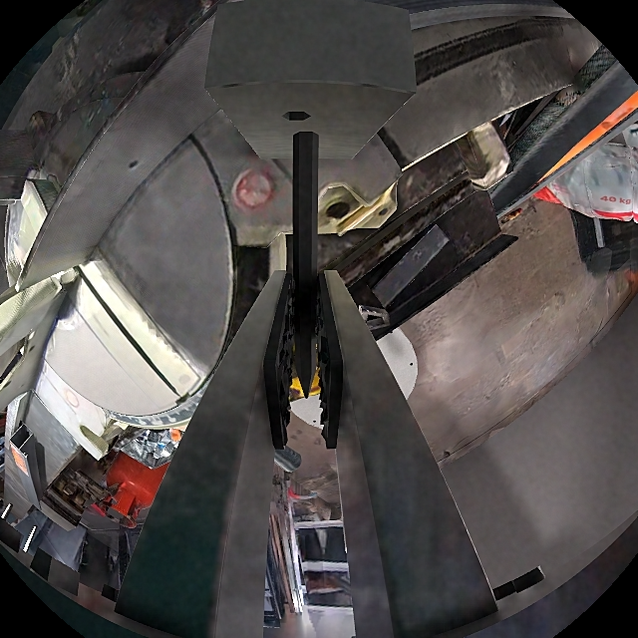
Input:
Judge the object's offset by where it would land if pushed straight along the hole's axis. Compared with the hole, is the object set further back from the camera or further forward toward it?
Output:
Further forward
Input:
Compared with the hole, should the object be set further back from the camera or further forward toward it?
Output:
Further back
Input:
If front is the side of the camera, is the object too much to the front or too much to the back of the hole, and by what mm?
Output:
Too much to the front, 9 mm.
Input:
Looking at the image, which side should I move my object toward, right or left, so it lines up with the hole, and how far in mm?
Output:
Left, 3 mm
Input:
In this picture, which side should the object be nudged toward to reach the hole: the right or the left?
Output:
It should be nudged toward the left.
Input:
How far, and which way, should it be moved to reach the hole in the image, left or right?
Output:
3 mm left
